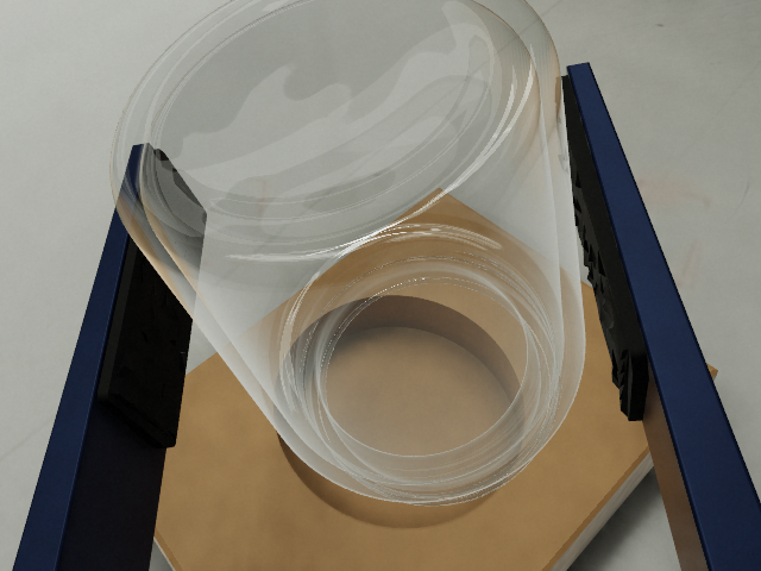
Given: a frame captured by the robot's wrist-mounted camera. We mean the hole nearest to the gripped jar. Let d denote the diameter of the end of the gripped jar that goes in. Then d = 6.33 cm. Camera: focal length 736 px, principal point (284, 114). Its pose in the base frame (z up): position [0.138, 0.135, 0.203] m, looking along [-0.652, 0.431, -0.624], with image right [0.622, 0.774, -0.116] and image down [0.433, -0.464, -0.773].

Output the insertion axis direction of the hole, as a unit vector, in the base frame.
[0.00, 0.00, -1.00]
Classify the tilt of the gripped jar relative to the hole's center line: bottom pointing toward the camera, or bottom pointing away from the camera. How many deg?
Away, 5 degrees
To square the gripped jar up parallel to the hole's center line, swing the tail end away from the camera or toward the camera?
Away
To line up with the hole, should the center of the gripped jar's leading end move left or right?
Left
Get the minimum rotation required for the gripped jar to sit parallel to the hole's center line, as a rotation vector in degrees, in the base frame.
[-11, 5, 0]
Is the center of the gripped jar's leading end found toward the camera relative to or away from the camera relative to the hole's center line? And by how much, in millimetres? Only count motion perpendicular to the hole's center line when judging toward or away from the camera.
Toward, 1.6 mm
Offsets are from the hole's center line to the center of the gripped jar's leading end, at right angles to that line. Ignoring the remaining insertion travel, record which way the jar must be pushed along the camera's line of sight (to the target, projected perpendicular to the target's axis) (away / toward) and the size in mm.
Away, 1.6 mm
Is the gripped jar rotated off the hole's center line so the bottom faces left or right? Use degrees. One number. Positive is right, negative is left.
11
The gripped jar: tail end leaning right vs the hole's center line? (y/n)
No
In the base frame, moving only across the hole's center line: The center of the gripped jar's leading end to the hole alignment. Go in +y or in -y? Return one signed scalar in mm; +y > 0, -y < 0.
-4.9
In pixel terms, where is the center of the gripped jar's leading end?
(429, 378)
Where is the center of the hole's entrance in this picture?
(395, 396)
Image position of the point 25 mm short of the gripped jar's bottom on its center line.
(409, 326)
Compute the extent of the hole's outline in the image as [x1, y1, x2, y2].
[274, 295, 524, 528]
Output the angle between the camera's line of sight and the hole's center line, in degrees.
30 degrees
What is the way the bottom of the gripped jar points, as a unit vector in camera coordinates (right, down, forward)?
[0.31, 0.70, 0.64]
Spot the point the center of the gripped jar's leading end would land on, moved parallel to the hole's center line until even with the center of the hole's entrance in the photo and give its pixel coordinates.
(429, 404)
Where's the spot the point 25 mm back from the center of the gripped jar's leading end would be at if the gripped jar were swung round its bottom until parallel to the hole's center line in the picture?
(430, 318)
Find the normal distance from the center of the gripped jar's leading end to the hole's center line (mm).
8.9 mm
